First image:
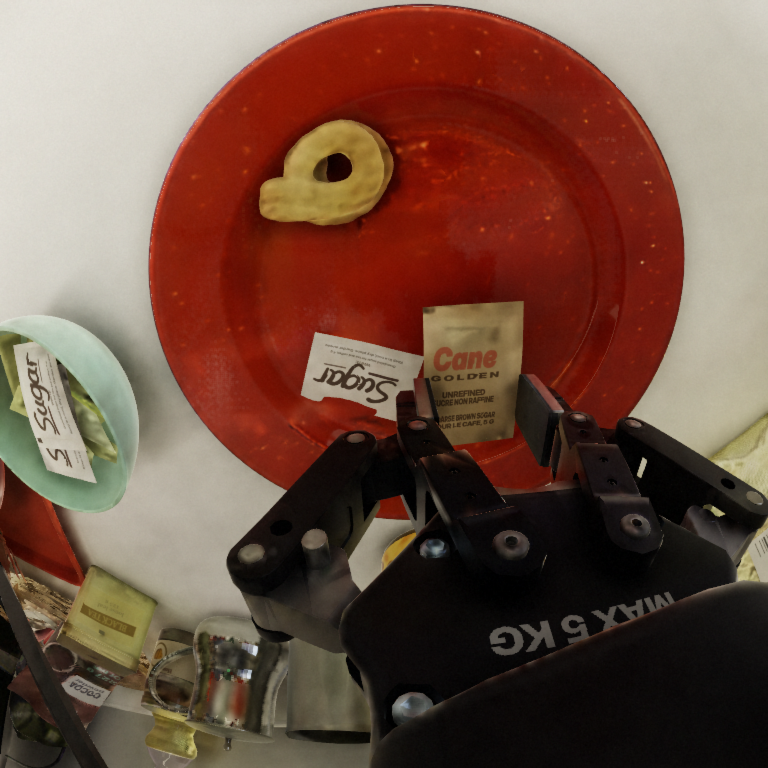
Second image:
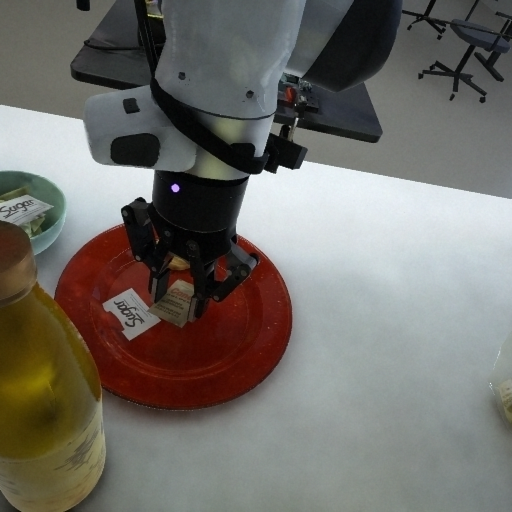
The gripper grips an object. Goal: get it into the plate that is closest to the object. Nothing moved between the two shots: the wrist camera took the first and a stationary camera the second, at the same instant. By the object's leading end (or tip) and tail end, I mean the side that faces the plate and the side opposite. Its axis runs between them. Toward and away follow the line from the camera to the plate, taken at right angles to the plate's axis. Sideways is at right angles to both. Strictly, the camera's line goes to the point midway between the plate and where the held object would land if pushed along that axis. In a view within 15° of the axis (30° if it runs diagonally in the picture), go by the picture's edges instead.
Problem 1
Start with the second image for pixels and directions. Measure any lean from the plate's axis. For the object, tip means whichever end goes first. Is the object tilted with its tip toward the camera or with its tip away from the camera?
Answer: It's tilted 8.0° with its tip toward the camera.

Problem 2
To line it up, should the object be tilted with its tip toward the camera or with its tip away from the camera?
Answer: Tilt it 8.0° with its tip away from the camera.

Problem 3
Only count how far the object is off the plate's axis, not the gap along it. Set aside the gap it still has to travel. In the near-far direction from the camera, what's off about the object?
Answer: It's too near the camera.

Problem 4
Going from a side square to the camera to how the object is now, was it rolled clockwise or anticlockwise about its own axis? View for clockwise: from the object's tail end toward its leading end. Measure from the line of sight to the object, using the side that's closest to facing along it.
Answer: clockwise
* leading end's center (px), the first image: (472, 377)
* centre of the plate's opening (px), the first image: (440, 314)
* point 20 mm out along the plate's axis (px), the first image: (449, 332)
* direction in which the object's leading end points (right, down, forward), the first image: [0.03, -0.39, 0.92]
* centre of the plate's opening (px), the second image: (180, 296)
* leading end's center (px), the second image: (180, 302)
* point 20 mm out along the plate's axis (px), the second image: (182, 285)
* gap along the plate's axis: 20.1 mm
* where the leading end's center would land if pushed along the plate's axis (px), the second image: (178, 312)
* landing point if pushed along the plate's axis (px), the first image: (462, 355)
